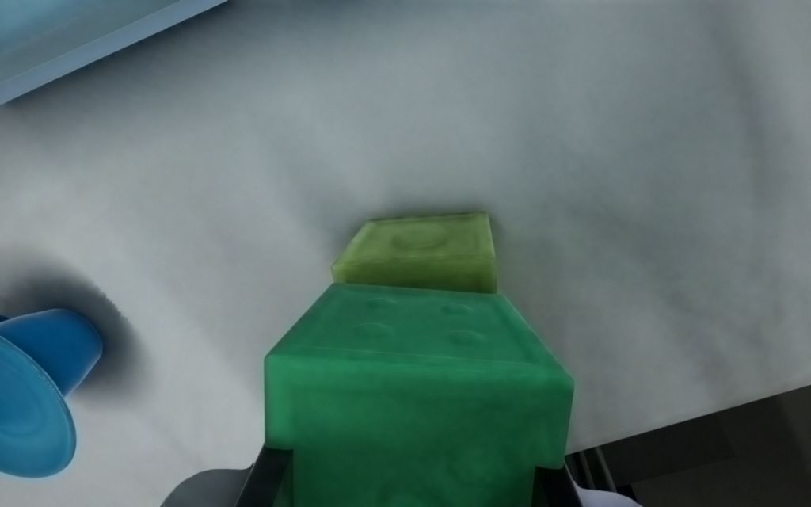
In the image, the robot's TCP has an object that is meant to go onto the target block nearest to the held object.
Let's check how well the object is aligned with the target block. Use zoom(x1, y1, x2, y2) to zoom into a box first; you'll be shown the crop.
zoom(180, 57, 630, 507)
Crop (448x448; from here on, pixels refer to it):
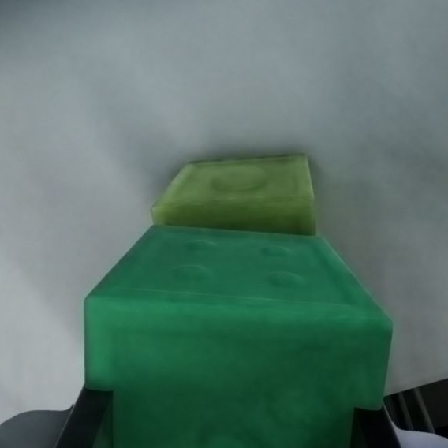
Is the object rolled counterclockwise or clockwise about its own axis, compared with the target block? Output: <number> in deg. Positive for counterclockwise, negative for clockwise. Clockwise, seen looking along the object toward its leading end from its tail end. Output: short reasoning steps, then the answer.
Across its leading end, its midline runs from (148, 303) to (317, 316)
Matched to the target block, that would run from (149, 316) to (317, 303)
So it's rolled about 10° clockwise
=> -10
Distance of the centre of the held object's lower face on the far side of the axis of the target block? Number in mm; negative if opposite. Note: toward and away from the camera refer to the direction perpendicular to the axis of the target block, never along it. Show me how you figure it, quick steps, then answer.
Leading end at (232, 310), target block at (237, 275)
Gap along the axis ≈ 12.2 mm
Pushed straight on, it lands at (236, 287)
Its miss has a component of 12.2 px away from the camera
Scale that way ≈ 2.36 px/mm
Offset = 12.2 / 2.36 = 5.2 mm
=> 5.2
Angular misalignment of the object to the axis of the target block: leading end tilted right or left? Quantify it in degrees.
left, 4°
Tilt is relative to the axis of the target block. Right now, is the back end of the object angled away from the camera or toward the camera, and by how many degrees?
Toward the camera, 13 degrees
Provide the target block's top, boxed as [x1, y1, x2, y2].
[147, 199, 320, 337]
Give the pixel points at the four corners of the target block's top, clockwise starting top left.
(147, 207), (315, 199), (320, 337), (175, 335)
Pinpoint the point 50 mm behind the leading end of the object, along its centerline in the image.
(229, 432)
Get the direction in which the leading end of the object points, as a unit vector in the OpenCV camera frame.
[0.03, -0.18, 0.98]
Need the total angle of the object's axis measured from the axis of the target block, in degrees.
14°
